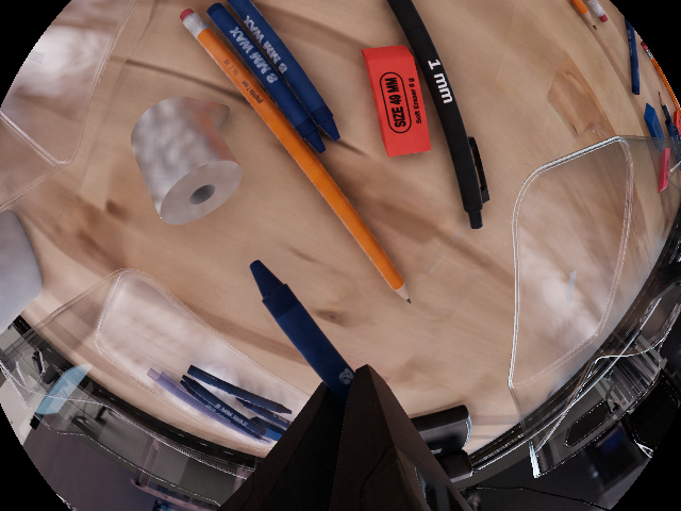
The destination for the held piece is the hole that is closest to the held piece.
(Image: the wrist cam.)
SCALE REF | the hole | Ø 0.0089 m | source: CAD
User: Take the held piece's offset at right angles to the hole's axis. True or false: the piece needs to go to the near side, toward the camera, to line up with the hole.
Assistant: False

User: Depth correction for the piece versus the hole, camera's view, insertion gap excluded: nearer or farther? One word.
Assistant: farther

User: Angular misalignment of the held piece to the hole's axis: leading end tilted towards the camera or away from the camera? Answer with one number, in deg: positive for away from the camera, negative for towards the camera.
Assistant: -1

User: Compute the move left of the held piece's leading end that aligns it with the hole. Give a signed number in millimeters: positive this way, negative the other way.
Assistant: +2.1
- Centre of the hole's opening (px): (202, 194)
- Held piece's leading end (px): (253, 262)
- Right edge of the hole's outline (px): (215, 186)
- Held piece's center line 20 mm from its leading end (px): (298, 325)
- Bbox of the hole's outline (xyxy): [189, 184, 215, 204]
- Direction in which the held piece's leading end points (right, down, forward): [-0.58, -0.82, -0.02]
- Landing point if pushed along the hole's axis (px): (204, 185)
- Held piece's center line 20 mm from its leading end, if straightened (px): (299, 325)
